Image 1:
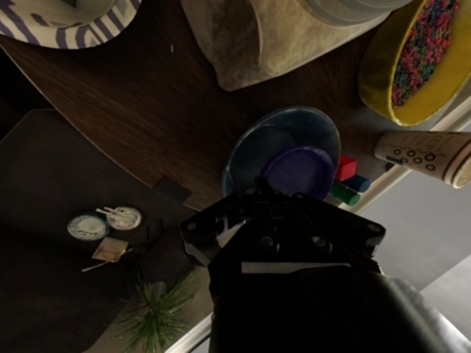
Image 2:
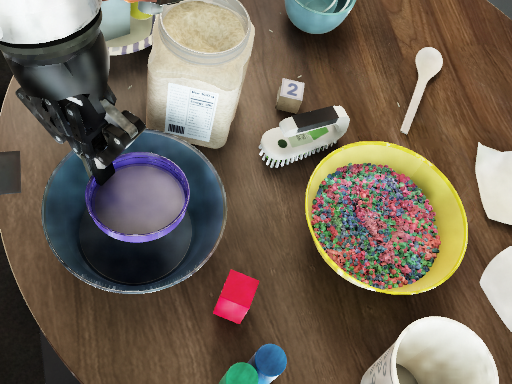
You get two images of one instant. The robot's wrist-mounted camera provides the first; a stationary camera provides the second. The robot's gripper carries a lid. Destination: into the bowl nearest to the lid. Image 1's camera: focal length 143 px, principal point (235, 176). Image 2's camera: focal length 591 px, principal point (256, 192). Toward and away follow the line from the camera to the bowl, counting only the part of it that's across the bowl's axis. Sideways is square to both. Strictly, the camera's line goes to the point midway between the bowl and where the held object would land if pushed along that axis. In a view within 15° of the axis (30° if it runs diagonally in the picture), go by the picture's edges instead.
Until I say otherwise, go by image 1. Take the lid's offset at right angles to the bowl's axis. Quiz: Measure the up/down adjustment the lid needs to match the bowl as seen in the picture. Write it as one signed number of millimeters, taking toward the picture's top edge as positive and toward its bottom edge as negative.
-2.6 mm

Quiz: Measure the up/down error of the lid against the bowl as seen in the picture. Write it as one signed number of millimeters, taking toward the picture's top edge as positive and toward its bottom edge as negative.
+2.6 mm

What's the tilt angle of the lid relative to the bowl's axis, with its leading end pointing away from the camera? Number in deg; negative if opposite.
8.1

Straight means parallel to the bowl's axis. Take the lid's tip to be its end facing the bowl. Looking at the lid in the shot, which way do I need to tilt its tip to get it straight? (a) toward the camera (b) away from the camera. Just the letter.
a
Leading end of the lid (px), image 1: (290, 181)
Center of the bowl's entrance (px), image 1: (285, 179)
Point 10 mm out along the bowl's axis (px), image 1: (289, 182)
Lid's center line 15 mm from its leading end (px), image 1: (297, 186)
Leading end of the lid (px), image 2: (139, 201)
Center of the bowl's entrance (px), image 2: (136, 205)
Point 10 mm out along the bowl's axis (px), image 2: (136, 201)
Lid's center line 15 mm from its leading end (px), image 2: (138, 192)
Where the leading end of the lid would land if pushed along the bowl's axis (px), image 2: (139, 205)
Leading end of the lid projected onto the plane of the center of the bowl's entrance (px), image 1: (286, 177)
